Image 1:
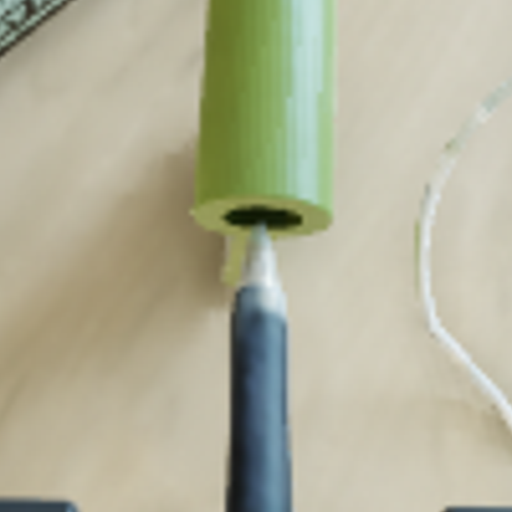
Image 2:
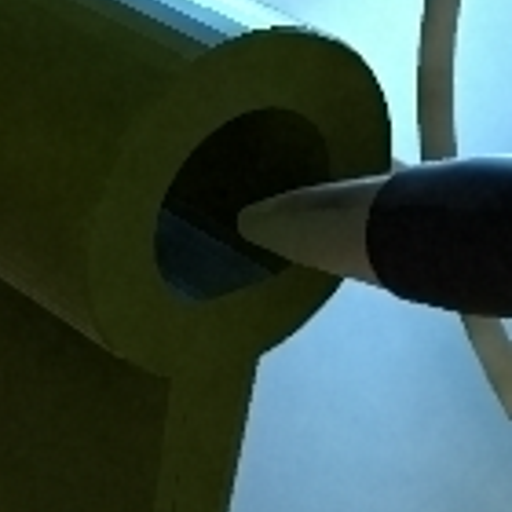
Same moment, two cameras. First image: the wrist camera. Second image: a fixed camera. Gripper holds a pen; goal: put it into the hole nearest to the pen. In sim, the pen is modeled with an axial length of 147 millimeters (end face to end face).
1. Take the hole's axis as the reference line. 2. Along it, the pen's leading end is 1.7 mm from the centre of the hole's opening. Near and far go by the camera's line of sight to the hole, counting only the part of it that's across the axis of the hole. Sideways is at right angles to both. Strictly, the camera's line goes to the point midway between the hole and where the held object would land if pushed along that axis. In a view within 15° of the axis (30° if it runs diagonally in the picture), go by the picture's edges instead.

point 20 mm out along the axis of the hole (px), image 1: (258, 323)
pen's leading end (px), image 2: (252, 222)
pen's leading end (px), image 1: (258, 227)
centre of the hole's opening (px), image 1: (262, 219)
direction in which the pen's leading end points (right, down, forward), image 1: [0.02, -0.68, 0.73]
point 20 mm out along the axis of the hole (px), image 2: (452, 328)
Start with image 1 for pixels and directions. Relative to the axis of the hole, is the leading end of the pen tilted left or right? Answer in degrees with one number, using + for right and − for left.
-1.2
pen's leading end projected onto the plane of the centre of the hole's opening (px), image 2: (235, 212)
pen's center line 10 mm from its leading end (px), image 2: (352, 229)
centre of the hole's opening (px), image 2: (243, 209)
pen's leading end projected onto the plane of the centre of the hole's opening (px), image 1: (259, 219)
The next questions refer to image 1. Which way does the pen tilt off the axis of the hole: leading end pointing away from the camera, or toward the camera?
away
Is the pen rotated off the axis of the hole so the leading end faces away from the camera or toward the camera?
away
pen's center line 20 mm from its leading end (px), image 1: (257, 317)
